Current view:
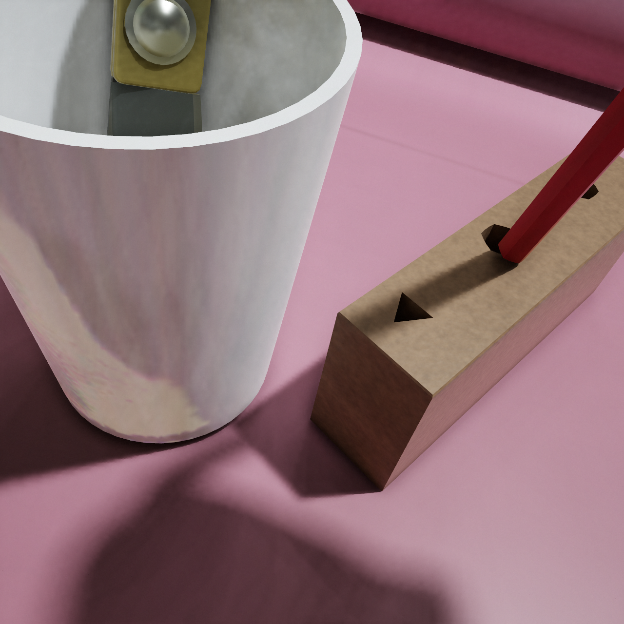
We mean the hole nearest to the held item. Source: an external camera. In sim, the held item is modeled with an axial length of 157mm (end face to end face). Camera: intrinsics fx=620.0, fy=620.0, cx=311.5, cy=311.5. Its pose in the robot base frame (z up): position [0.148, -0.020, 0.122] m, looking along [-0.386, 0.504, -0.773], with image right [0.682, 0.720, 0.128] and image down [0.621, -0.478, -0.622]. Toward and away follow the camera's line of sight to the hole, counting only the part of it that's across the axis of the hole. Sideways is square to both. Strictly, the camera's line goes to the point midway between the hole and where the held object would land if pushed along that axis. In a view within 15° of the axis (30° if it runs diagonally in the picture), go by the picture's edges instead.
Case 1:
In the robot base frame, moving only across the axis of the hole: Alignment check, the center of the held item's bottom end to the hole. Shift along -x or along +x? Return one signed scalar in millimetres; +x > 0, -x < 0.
-4.9

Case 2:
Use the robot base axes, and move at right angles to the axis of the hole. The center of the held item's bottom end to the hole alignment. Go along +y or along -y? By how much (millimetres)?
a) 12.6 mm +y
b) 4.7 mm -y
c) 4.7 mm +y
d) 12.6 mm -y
c

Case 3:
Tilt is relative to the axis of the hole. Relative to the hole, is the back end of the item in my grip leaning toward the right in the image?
Yes

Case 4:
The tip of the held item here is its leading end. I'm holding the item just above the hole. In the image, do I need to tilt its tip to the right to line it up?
Yes

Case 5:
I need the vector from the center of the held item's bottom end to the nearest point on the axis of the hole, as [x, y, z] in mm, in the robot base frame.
[-4.9, 4.7, 0.0]

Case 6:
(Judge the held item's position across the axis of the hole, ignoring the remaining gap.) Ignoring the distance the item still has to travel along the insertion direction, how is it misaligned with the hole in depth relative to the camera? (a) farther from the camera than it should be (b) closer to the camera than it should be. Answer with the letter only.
b

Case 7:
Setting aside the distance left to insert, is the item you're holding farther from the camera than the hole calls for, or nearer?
Nearer

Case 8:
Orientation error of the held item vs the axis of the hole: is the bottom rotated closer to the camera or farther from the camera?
farther

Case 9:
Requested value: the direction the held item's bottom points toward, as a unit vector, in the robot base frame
[-0.18, 0.14, -0.97]

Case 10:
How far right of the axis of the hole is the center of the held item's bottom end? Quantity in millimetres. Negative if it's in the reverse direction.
3.3

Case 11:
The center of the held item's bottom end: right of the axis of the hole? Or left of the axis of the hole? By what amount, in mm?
3.3 mm right

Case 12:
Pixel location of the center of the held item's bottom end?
[513, 249]

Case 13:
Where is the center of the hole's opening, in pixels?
[503, 240]

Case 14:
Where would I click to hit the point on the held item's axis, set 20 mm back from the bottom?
[549, 206]

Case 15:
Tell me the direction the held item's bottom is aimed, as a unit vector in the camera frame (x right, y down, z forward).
[-0.15, 0.42, 0.89]

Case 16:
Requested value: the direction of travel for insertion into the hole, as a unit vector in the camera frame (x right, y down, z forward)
[-0.13, 0.62, 0.77]

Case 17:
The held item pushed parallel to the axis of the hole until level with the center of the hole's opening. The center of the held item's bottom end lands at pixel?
[508, 258]
